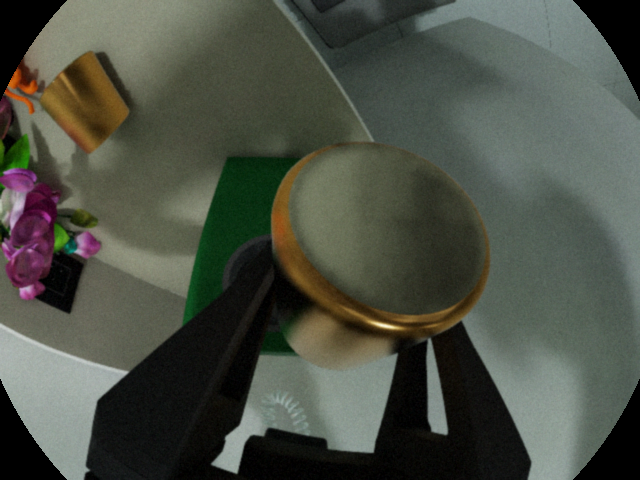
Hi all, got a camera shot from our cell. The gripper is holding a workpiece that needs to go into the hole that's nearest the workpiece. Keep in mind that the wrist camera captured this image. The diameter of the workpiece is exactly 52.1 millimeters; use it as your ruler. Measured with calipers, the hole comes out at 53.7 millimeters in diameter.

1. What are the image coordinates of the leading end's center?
[340, 307]

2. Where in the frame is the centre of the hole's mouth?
[275, 278]

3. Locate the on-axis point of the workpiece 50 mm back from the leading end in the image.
[379, 243]

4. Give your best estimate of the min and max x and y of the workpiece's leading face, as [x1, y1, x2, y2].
[276, 252, 399, 370]

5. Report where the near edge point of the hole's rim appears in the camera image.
[266, 324]

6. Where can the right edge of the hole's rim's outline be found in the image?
[322, 285]

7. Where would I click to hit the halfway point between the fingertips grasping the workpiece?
[356, 256]

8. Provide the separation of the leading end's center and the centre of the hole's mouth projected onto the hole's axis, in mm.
31.1 mm

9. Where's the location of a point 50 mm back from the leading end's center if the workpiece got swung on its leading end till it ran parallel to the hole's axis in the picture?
[381, 241]

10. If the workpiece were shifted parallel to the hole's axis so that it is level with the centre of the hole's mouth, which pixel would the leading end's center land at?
[329, 324]

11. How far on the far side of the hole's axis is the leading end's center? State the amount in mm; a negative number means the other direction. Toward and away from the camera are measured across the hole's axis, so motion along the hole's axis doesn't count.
-22.2

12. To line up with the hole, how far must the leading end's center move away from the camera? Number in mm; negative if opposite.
+22.2

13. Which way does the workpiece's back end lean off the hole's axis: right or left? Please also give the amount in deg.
Left, 1°
